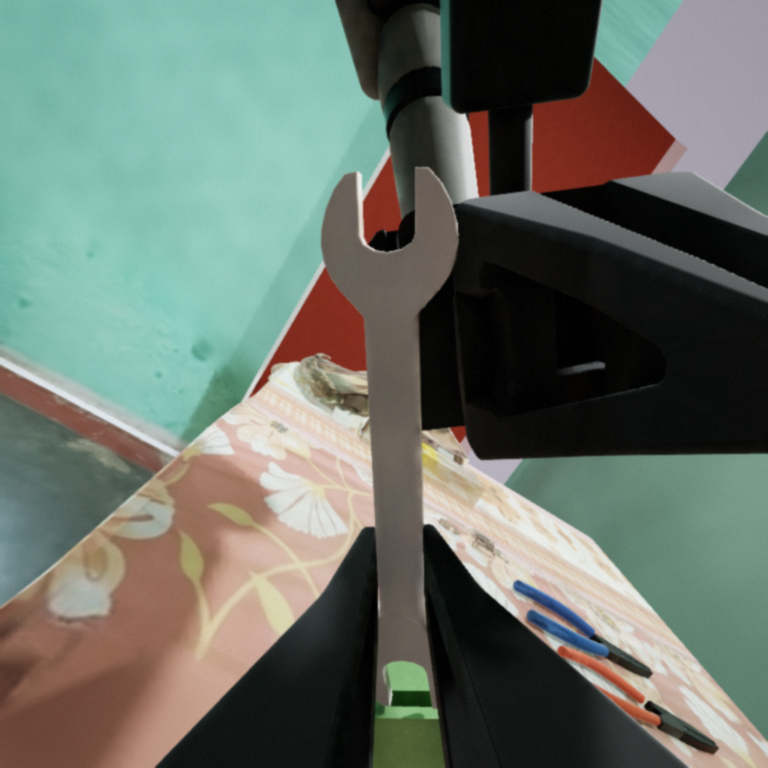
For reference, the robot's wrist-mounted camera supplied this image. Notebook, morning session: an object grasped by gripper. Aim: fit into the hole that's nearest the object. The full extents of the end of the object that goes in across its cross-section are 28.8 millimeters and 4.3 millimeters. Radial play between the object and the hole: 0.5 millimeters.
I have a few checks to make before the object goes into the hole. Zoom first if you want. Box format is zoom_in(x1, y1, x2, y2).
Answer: zoom_in(160, 318, 610, 768)
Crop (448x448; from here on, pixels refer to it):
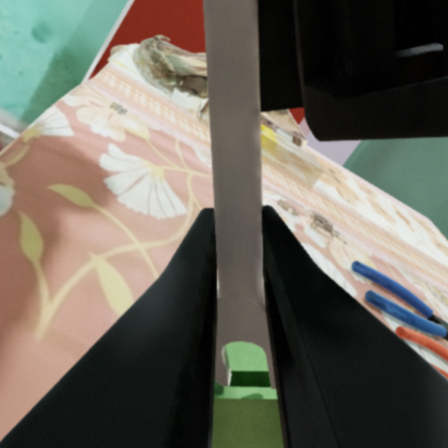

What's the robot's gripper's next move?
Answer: Swing the object's rear end 2.9° right and 5.6° farther from the camera, pivoting on its leading end. Turn it 10.4° counterclockwise, as seen from its rear end. Move the object 9.2 mm right and 4.3 mm farther from the camera. Then slide it straight in.

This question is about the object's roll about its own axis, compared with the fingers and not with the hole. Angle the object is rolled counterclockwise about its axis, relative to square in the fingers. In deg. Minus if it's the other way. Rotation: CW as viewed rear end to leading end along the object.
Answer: -10.6
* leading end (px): [245, 382]
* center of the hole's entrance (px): [277, 379]
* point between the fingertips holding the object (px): [237, 224]
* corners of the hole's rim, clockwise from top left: [226, 370], [325, 372], [329, 388], [226, 386]
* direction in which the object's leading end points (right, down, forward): [0.05, 0.97, 0.24]
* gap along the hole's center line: 2.2 mm
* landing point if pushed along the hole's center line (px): [245, 389]
